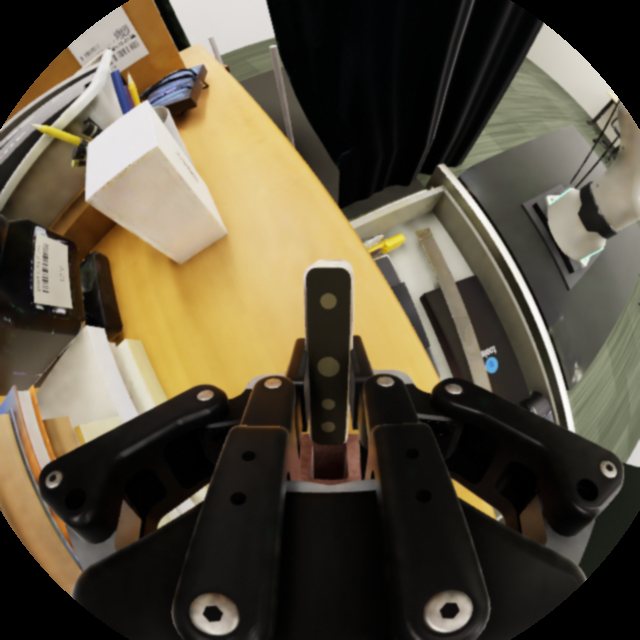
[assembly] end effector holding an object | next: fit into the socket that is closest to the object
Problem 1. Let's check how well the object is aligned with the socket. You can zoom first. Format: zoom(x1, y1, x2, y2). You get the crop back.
zoom(190, 220, 490, 520)
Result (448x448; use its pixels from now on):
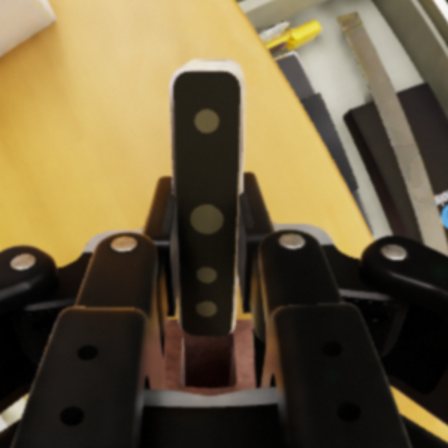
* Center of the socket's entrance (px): (208, 358)
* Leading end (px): (209, 312)
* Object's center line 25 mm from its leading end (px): (209, 252)
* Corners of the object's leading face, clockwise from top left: (191, 289), (231, 291), (229, 339), (182, 337)
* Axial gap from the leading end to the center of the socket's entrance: 14.4 mm
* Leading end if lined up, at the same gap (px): (209, 330)
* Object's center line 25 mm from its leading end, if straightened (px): (210, 252)
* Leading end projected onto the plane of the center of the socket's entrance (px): (208, 341)
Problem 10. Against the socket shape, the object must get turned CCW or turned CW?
CCW
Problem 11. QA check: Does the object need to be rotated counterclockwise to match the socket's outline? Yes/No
Yes
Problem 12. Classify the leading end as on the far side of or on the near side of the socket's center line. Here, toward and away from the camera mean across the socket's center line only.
Far side
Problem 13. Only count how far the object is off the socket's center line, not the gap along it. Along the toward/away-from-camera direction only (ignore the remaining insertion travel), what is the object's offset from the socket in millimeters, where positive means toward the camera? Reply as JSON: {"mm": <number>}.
{"mm": -8.4}
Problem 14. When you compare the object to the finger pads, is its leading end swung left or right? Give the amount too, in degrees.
1° left
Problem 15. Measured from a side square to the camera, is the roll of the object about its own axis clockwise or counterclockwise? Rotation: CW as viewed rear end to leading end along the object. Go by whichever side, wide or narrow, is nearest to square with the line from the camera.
Clockwise
